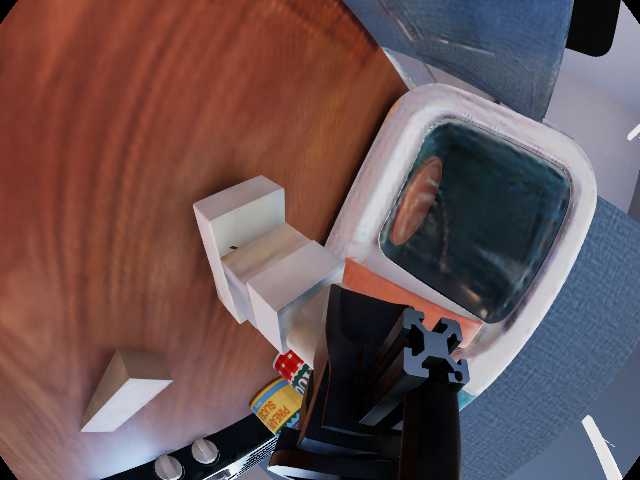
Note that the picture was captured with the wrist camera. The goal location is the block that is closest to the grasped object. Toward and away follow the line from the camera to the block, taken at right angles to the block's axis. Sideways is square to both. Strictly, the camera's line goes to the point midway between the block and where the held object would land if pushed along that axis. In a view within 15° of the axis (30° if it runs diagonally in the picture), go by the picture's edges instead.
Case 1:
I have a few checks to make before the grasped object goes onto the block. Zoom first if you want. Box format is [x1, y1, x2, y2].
[220, 200, 400, 380]
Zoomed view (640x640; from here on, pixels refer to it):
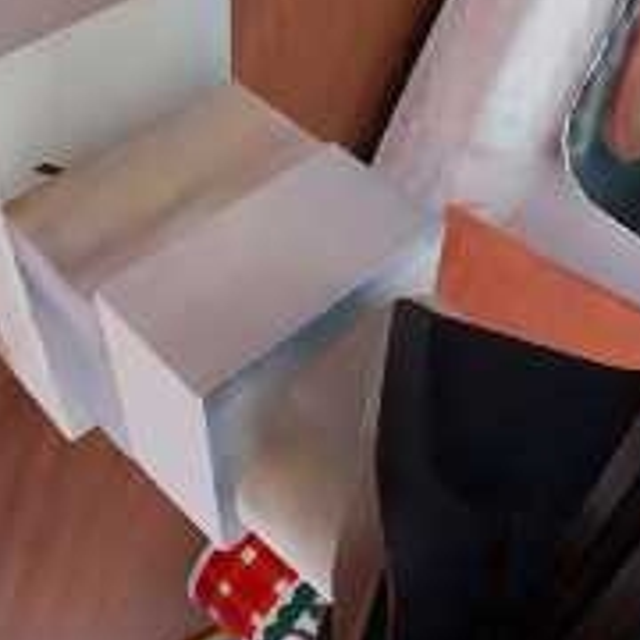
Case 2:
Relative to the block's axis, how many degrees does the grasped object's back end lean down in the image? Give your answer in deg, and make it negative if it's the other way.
-1.0
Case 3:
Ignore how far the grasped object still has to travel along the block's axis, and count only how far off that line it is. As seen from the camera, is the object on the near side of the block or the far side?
far
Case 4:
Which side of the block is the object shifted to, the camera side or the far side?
The far side, 2.5 mm.
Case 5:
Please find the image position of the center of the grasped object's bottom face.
(345, 413)
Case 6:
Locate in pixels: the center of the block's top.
(330, 401)
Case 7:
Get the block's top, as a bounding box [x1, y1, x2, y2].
[202, 218, 450, 556]
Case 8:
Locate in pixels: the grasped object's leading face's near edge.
(301, 375)
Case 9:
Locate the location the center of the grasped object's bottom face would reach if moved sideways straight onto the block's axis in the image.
(338, 408)
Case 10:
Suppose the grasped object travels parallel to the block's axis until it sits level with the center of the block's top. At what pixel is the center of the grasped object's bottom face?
(336, 406)
